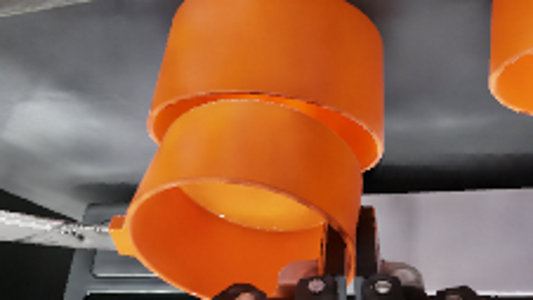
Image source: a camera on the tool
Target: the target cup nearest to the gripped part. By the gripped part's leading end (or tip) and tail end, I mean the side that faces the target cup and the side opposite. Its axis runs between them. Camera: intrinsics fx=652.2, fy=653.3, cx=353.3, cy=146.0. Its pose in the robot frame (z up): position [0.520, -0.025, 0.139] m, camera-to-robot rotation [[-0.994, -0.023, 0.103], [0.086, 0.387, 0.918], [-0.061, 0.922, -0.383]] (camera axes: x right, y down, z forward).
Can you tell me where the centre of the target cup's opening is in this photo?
(266, 145)
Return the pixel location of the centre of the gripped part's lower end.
(262, 170)
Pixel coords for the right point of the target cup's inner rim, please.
(375, 158)
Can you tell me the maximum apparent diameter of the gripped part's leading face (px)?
203
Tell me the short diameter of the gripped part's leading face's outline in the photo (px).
127
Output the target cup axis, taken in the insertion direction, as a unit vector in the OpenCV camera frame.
[0.06, -0.92, 0.38]
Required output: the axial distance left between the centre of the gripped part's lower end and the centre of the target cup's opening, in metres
0.0156
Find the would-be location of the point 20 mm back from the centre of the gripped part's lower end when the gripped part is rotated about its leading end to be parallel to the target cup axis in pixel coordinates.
(255, 225)
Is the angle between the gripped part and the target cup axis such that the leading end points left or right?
Right
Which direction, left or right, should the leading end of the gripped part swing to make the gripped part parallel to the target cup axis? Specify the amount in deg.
6 degrees left
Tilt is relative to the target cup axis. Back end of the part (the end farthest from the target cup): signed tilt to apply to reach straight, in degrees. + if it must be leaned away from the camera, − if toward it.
19°
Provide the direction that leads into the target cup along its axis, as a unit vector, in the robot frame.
[0.00, 0.00, -1.00]
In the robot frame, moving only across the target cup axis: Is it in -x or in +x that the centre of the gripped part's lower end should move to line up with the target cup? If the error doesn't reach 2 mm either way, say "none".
+x
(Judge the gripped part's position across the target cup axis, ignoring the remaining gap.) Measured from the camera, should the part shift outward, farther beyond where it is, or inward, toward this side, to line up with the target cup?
Outward
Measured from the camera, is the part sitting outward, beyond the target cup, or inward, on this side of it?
Inward
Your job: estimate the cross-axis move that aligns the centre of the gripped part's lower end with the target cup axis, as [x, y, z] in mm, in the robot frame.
[3.5, 14.8, 0.0]
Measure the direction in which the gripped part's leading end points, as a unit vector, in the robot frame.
[-0.02, 0.34, -0.94]
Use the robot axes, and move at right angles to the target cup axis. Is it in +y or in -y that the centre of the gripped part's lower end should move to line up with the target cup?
+y
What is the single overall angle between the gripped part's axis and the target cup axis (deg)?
20
